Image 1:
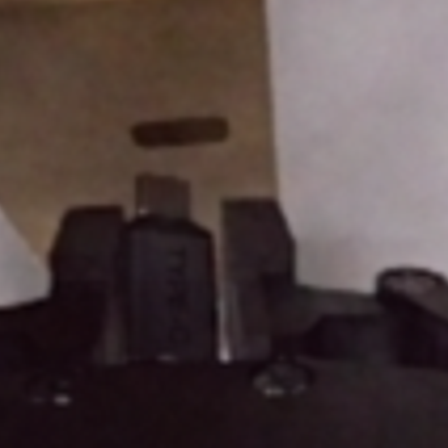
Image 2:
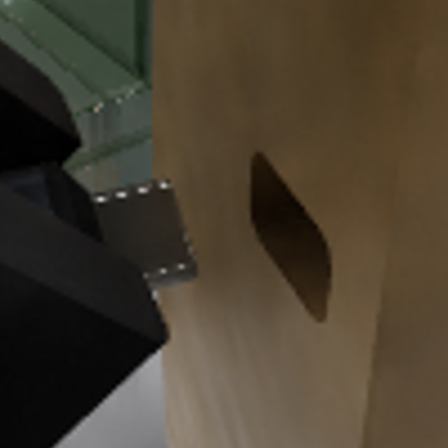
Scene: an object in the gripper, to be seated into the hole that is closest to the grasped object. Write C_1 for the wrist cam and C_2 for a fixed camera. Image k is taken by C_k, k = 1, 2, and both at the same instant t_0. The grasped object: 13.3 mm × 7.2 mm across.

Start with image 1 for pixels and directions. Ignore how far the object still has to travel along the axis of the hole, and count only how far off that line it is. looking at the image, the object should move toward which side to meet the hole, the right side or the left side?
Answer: the right side

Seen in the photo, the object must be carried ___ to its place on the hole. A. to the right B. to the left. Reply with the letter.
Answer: A

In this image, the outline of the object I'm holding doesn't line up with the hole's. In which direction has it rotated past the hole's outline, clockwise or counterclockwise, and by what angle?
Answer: Clockwise, 32°.

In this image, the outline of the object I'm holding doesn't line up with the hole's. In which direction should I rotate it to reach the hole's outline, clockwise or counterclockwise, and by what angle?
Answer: Counterclockwise, 32°.

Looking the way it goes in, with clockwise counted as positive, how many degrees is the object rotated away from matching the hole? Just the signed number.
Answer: +32
